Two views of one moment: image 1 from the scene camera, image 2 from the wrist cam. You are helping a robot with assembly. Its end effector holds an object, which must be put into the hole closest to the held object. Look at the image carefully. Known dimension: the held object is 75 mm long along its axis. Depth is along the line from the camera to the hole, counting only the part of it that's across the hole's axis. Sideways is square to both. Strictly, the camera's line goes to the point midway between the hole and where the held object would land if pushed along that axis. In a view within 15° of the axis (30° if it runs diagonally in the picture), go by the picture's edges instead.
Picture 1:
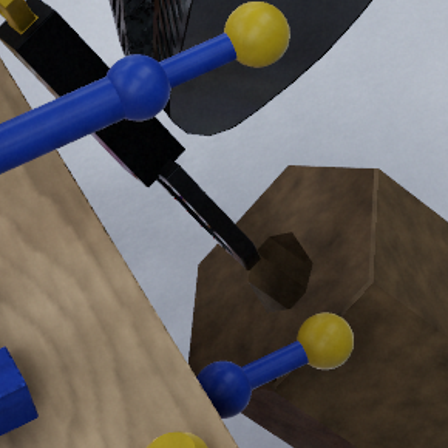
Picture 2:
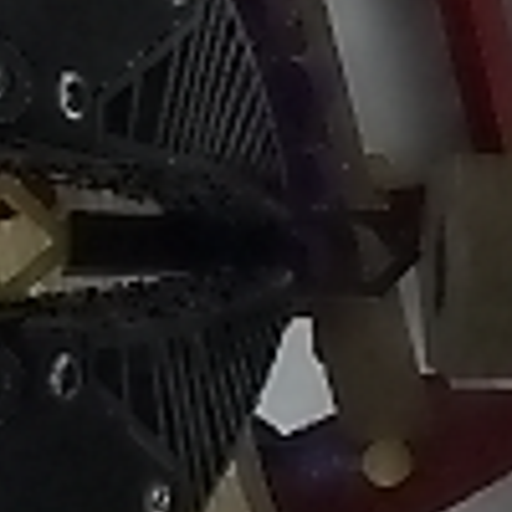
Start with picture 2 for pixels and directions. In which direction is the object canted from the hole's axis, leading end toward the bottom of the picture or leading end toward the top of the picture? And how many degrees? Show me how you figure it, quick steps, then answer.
Leading end at (419,256)
50 mm back along its center line: (110,245)
If it were straight, that would be at (107,250)
The difference has a component of 5.0 px toward the top of the picture
At about 6.34 px/mm, that's 5.0 / 6.34 = 0.8 mm
Its rear end leans asin(0.8 / 50) = 1° that way, so its leading end points toward the bottom of the picture
Final answer: down, 1°
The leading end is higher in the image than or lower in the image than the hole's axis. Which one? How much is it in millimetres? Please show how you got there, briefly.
Leading end at (419,256), hole at (439,266)
Gap along the axis ≈ 3.2 mm
Pushed straight in, it lands at (438,256)
Its miss has a component of 9.8 px toward the top of the picture
Scale that way ≈ 5.66 px/mm
Offset = 9.8 / 5.66 = 1.7 mm
Final answer: higher, 1.7 mm
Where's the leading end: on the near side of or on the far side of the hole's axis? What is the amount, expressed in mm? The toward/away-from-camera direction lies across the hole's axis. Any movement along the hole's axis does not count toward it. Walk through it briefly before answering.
Picture 2: leading end at (419,256), hole at (439,266)
Picture 1: leading end at (254,264), hole at (279,272)
Let g be the gap along the axis, d the offset away from picture 2's camera, and s the offset downward in picture 2
s ≈ -1.7 mm
In picture 2 it looks 3.5 mm out along the axis: 0.98 g + 0.2 d = 3.5
In picture 1 it looks 1.2 mm across the axis (down is positive): 0.98 d + 0.21 s = 1.2
Solving: g = 3.2 mm, d = 1.6 mm
Final answer: far side, 1.6 mm
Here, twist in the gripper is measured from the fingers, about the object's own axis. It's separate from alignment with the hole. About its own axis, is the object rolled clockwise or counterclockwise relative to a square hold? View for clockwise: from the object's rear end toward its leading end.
counterclockwise
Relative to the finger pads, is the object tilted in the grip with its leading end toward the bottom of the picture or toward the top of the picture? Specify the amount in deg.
0°
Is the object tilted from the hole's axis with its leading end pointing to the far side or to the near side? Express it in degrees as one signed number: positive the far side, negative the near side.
9
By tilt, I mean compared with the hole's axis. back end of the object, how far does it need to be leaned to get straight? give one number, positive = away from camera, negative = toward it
+9°
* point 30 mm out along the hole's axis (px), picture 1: (139,172)
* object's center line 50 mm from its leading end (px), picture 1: (51,50)
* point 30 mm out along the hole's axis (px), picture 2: (260,263)
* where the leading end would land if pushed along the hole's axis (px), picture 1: (269,274)
